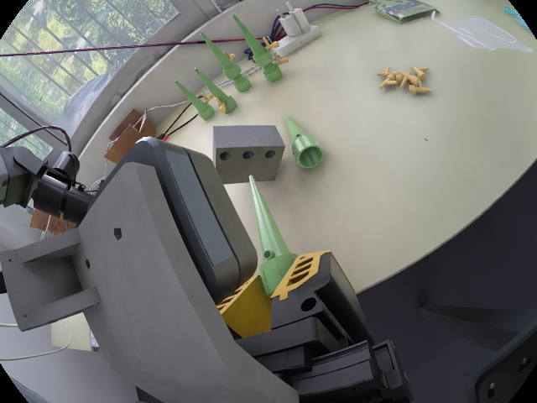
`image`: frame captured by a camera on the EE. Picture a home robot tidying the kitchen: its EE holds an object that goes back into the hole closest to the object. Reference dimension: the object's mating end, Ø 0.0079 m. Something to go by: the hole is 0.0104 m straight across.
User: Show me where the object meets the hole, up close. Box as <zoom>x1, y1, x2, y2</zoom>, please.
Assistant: <zoom>190, 130, 290, 230</zoom>
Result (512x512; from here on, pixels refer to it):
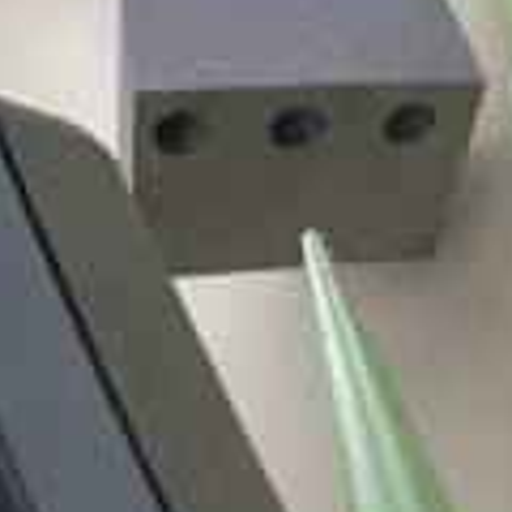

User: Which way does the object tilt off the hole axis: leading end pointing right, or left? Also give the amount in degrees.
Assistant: Left, 1°

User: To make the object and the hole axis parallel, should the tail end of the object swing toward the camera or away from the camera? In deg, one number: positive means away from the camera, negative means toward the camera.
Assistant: -1

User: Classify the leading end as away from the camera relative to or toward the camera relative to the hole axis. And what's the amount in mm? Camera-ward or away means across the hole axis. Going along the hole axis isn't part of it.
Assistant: Away, 2 mm

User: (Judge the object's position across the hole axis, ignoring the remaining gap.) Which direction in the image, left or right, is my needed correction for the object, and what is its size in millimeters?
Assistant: Right, 3 mm

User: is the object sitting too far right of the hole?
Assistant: no
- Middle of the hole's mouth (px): (297, 127)
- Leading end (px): (310, 233)
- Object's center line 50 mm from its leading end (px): (386, 474)
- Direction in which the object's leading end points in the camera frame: [-0.28, -0.79, 0.55]
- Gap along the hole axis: 26 mm
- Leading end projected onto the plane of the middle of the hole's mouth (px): (283, 138)
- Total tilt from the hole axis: 1°
